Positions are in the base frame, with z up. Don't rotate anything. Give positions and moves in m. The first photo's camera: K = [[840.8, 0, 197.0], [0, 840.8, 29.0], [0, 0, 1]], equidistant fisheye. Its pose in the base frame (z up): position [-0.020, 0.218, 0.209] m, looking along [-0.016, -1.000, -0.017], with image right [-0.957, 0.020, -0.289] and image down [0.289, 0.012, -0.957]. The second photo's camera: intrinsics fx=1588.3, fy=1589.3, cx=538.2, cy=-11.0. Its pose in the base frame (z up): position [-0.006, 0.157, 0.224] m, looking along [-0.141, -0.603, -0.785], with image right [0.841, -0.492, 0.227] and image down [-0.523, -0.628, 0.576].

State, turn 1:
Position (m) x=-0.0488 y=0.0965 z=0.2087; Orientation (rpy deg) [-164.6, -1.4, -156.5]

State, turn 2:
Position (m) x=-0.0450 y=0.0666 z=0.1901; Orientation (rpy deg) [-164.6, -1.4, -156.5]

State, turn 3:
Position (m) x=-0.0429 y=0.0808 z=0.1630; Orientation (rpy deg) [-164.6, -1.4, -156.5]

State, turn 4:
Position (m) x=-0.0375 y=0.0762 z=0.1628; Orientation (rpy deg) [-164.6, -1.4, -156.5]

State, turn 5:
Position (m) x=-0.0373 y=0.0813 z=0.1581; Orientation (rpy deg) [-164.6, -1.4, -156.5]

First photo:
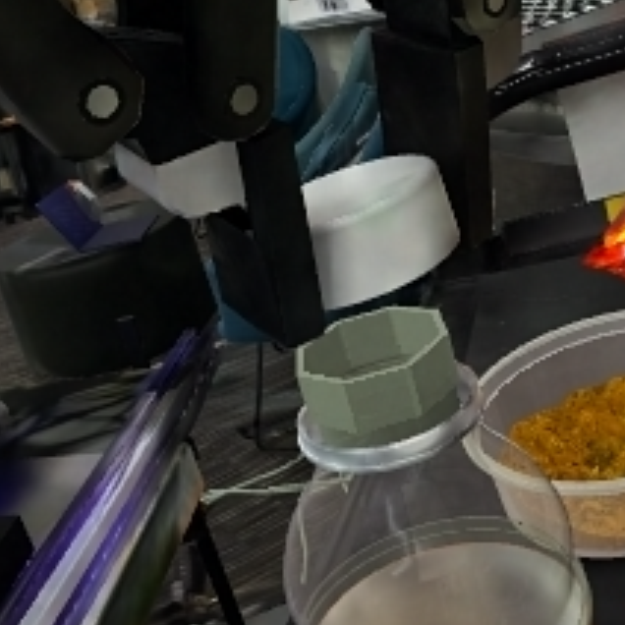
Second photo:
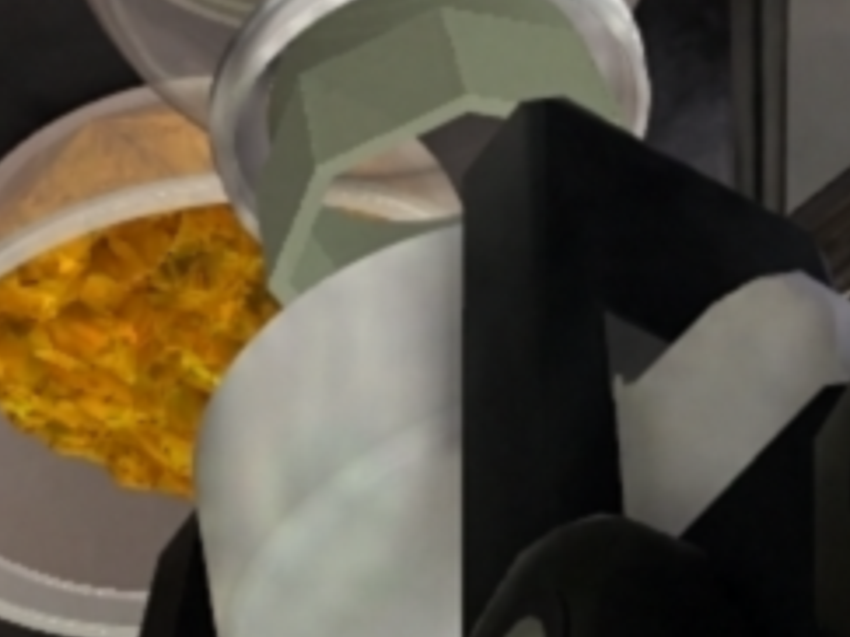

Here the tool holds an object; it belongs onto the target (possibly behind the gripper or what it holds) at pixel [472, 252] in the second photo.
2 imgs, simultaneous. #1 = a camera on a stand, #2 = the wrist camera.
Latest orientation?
[-164.6, -1.4, -156.5]

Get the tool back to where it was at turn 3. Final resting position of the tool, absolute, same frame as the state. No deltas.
x=-0.0429 y=0.0808 z=0.1630
